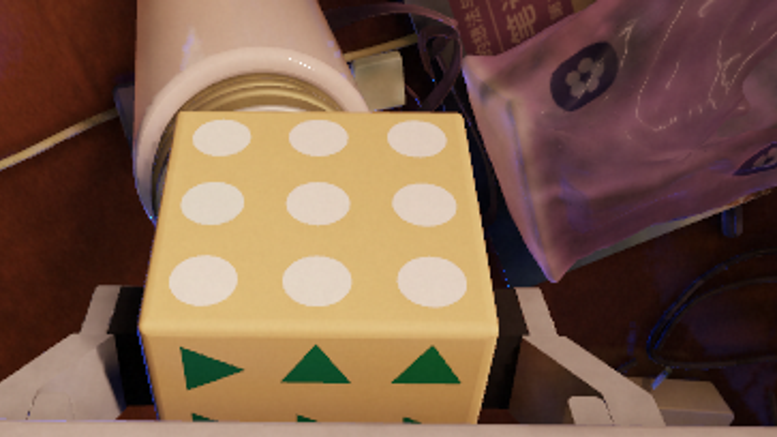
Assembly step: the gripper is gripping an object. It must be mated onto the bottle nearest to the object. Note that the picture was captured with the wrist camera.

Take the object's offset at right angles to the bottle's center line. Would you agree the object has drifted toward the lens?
Yes

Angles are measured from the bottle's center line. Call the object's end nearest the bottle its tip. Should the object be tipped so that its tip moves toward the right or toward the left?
Its tip should move toward the left.

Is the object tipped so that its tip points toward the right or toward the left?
Its tip points toward the right.

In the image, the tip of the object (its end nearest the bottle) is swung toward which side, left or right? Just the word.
right

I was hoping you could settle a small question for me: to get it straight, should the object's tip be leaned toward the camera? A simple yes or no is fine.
No

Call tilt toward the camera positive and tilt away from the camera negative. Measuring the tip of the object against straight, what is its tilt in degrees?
+10°

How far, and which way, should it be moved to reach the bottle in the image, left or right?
11.0 mm left
